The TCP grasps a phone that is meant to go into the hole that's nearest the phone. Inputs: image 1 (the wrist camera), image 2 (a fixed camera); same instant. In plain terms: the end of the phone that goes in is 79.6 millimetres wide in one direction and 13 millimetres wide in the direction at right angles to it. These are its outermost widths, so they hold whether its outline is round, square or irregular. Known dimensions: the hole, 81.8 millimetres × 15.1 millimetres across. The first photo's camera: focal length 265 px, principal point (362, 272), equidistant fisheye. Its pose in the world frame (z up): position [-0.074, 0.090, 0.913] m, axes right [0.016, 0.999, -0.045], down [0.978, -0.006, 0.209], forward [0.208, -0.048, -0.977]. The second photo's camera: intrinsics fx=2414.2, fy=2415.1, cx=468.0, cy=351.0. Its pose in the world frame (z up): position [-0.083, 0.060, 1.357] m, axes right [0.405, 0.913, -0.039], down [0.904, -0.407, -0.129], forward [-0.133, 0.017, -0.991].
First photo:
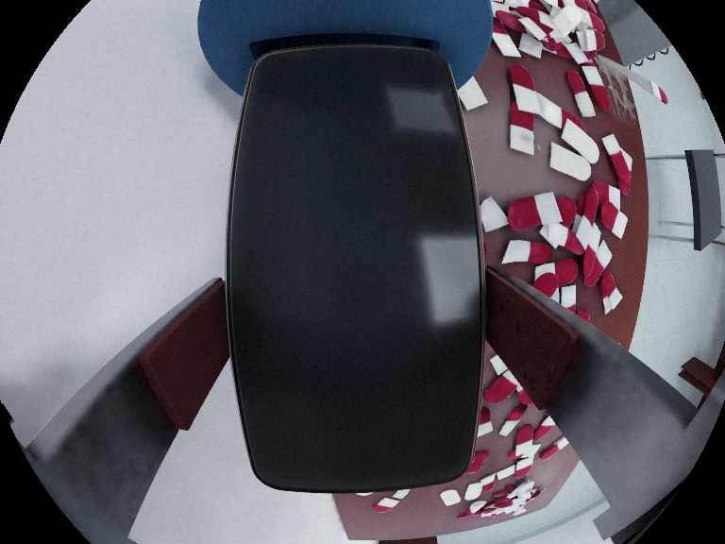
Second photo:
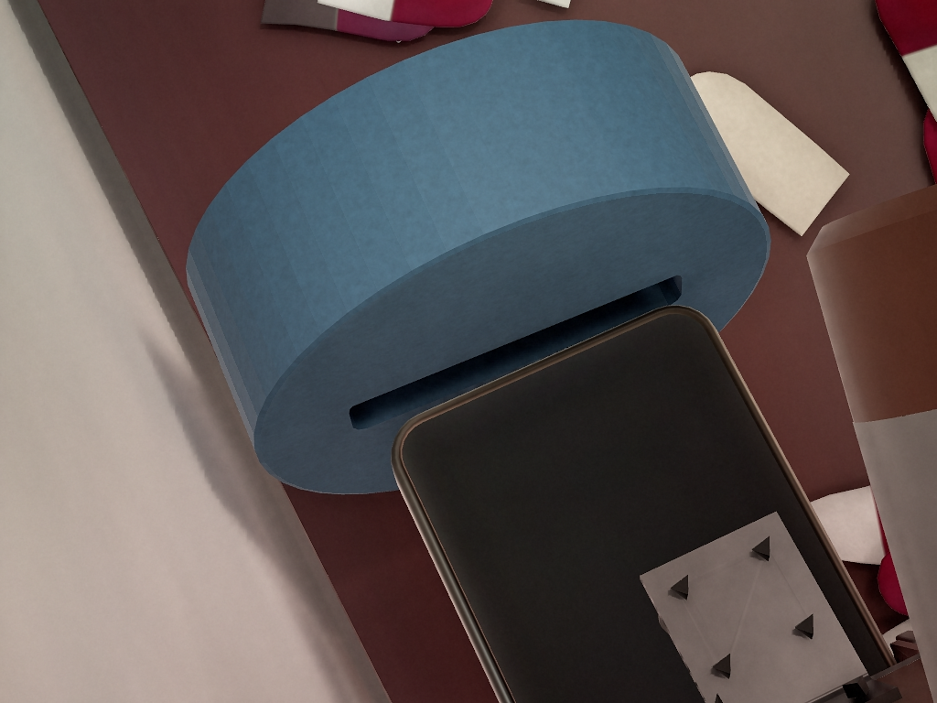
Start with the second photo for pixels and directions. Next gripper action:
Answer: Shift the phone 0.28 cm left. Then push it straight in.
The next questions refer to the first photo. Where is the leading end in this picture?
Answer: (349, 52)
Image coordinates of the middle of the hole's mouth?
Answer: (343, 46)
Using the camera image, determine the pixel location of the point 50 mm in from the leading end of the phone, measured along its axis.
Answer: (351, 148)
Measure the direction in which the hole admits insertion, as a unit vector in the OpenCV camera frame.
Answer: [0.00, -1.00, 0.06]
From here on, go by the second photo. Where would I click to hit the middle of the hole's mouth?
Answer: (517, 353)
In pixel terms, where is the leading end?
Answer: (537, 368)
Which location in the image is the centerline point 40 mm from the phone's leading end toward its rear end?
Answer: (613, 519)
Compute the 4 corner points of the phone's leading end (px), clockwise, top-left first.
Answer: (395, 420), (676, 296), (675, 317), (400, 439)
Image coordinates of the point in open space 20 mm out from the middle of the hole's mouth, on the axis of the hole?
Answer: (552, 428)
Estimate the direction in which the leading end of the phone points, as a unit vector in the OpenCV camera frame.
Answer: [-0.41, -0.83, 0.38]
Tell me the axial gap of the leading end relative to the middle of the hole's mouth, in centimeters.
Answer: 0.54 cm
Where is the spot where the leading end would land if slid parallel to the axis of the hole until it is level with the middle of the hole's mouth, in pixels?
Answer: (528, 348)
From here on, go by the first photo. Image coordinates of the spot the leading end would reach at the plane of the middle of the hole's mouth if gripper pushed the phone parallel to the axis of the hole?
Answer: (350, 45)
